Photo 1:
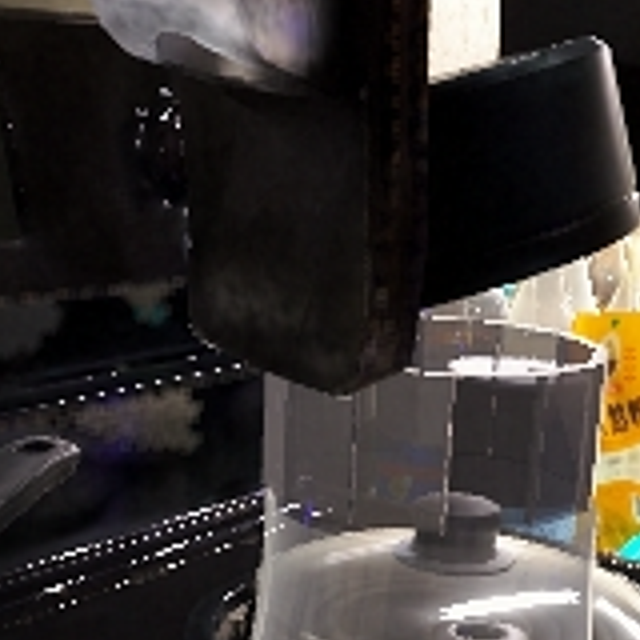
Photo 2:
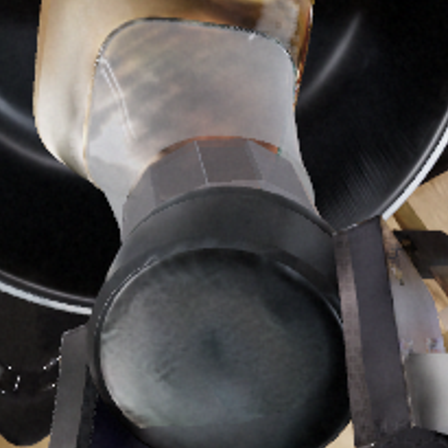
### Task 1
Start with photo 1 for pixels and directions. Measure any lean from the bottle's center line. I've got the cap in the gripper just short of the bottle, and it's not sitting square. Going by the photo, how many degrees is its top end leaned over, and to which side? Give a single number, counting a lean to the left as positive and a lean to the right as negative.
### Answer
17°
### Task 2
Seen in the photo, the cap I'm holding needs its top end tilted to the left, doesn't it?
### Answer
No
